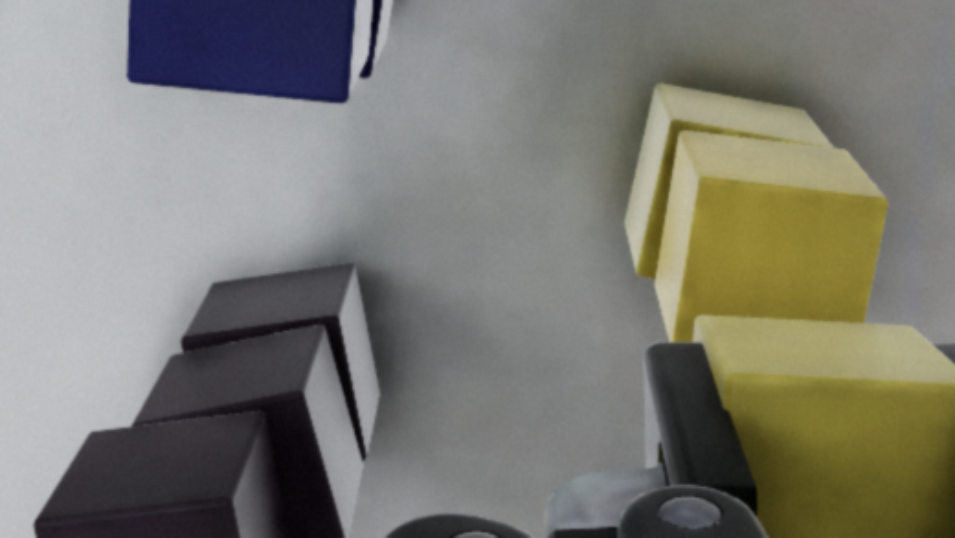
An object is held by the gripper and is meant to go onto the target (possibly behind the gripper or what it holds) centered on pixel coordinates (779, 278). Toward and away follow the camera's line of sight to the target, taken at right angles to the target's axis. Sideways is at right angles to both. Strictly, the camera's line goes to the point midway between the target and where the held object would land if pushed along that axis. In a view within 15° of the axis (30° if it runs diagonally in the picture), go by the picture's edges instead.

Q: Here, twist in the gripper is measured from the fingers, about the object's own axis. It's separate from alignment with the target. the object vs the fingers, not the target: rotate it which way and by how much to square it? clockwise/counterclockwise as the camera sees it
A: counterclockwise, 3°
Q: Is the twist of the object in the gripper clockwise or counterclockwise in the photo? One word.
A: clockwise
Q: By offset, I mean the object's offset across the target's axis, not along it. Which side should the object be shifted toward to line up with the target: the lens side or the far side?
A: the lens side
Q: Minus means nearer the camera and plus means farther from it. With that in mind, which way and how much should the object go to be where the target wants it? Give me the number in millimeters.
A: -6 mm
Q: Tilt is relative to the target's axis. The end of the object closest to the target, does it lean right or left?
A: It leans left.
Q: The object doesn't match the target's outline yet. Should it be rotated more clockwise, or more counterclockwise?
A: It should be rotated more clockwise.
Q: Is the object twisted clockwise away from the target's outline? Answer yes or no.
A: No
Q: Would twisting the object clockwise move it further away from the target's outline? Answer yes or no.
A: No
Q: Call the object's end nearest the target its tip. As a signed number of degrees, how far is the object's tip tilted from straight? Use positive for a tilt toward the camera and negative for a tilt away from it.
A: -7°
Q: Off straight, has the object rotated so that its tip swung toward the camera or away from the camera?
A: Away from the camera
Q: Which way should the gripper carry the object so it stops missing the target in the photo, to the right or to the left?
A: It should carry it to the right.
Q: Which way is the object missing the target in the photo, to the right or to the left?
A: It's missing it to the left.
